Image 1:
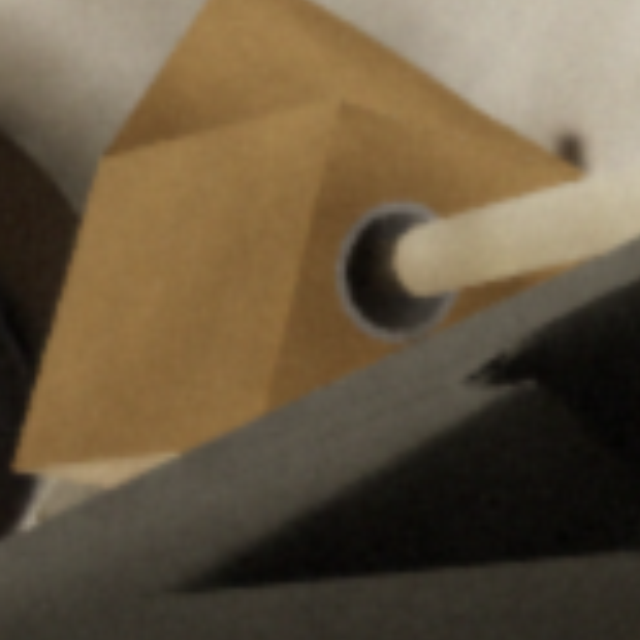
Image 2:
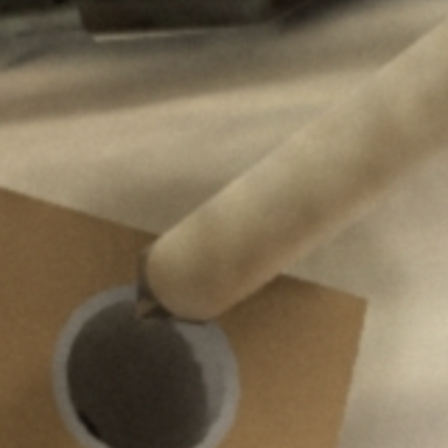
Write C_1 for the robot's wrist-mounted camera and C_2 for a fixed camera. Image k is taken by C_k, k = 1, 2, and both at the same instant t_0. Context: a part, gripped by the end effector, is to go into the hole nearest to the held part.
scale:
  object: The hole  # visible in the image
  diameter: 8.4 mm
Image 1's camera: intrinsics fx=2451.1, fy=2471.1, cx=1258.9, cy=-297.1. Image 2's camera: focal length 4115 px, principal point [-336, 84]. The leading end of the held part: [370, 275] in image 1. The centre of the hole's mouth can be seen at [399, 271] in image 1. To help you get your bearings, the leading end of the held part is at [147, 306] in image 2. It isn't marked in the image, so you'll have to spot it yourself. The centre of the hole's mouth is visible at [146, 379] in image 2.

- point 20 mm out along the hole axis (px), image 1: [565, 242]
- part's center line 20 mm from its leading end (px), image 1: [537, 230]
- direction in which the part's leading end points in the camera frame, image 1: [-0.76, 0.28, 0.59]
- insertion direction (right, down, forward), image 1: [-0.76, 0.23, 0.60]
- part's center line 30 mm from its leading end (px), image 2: [369, 149]
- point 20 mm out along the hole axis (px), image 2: [266, 286]
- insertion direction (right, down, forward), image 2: [-0.17, 0.28, 0.94]
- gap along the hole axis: 1.8 mm
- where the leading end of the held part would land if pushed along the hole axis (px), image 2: [137, 314]
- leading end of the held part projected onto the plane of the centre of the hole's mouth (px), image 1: [356, 277]

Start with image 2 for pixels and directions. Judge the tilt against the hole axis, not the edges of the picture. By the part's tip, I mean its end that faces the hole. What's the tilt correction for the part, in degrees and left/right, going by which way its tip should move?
3° right

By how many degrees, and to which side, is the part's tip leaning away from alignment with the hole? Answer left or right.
3 degrees, left

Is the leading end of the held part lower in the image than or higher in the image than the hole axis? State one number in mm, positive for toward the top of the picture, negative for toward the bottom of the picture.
3.4

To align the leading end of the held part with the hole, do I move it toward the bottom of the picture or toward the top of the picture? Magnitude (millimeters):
down, 3.4 mm

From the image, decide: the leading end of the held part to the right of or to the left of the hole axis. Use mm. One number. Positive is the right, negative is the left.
-0.3

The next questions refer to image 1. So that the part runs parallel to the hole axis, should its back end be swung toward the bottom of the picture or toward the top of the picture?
down

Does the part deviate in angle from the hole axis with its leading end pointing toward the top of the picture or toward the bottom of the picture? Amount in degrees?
down, 3°
